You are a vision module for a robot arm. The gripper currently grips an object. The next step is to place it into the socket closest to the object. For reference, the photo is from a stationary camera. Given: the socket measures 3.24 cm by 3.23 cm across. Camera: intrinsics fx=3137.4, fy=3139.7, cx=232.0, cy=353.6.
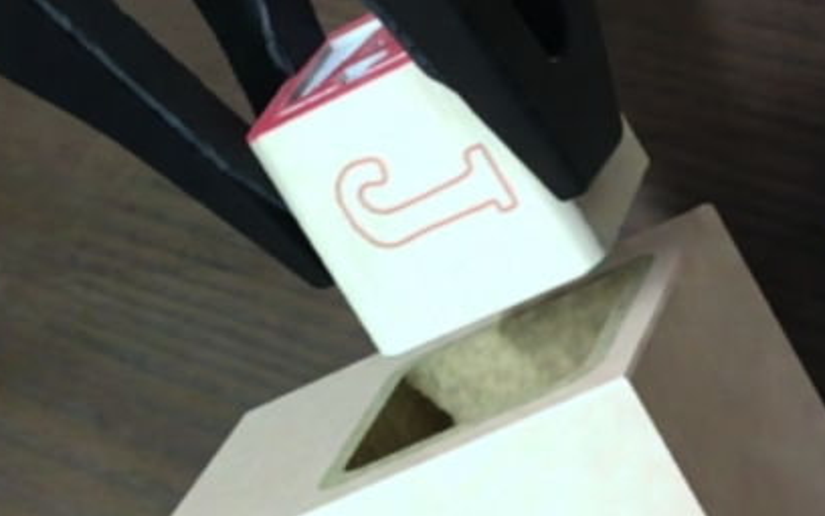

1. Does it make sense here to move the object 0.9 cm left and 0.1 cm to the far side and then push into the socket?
Not yet. Tilt the object's tail end 4° to the far side, pivoting on its leading end. Twist it 2° counterclockwise, as seen from its tail end. Then make that move, and push it straight in.
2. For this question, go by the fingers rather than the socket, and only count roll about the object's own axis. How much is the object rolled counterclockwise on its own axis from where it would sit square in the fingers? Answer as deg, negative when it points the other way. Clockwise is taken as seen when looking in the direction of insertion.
7
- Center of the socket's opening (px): (489, 369)
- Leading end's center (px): (518, 258)
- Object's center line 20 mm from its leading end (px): (430, 114)
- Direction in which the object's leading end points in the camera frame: [0.52, 0.81, 0.27]
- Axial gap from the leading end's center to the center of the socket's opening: 1.0 cm
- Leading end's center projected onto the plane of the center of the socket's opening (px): (560, 330)
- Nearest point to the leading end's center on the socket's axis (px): (447, 297)
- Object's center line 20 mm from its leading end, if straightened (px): (433, 109)
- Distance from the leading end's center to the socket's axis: 0.9 cm
